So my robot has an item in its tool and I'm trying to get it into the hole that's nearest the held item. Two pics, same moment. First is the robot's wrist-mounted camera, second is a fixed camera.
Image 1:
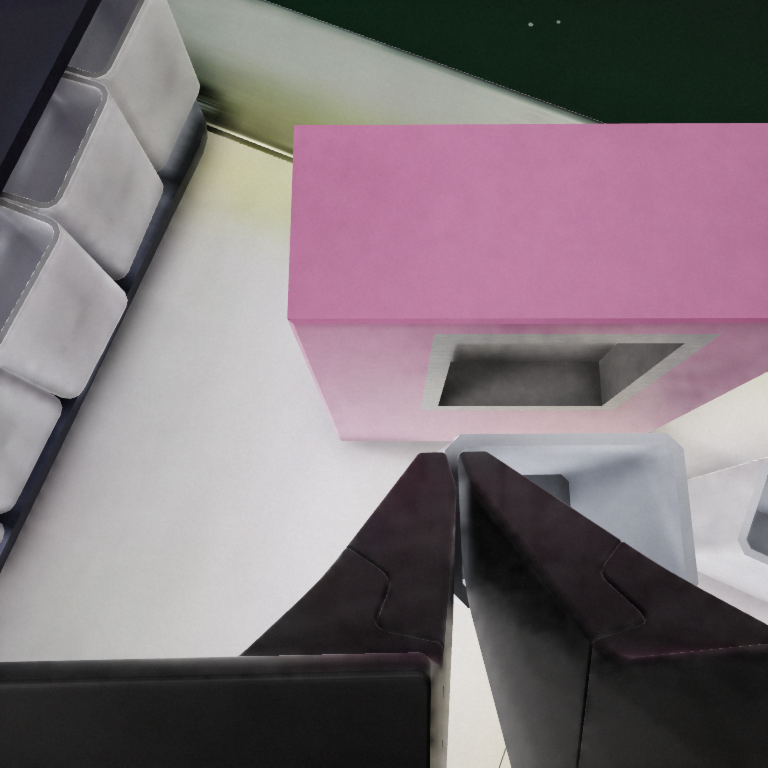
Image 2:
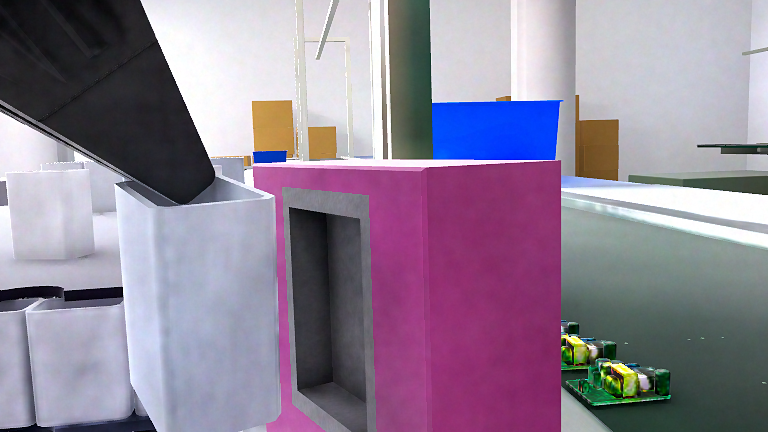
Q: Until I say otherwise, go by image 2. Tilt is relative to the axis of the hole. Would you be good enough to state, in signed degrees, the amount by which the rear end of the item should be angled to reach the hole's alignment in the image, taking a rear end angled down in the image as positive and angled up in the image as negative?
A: -2°
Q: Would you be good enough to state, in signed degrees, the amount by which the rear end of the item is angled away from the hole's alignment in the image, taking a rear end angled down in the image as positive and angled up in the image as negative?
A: +2°
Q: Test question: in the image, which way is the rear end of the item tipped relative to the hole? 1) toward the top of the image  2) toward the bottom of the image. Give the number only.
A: 2
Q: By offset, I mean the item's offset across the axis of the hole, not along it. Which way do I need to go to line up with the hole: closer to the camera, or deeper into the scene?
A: Closer to the camera.
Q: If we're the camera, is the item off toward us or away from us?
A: away from us
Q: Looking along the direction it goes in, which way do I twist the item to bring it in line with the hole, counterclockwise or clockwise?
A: Twist it 6° counterclockwise.
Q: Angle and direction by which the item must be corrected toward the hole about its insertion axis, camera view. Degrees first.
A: 6° counterclockwise
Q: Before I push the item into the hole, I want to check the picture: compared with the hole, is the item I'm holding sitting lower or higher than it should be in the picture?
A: higher
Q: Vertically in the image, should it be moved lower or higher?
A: Lower
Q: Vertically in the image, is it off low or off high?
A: High
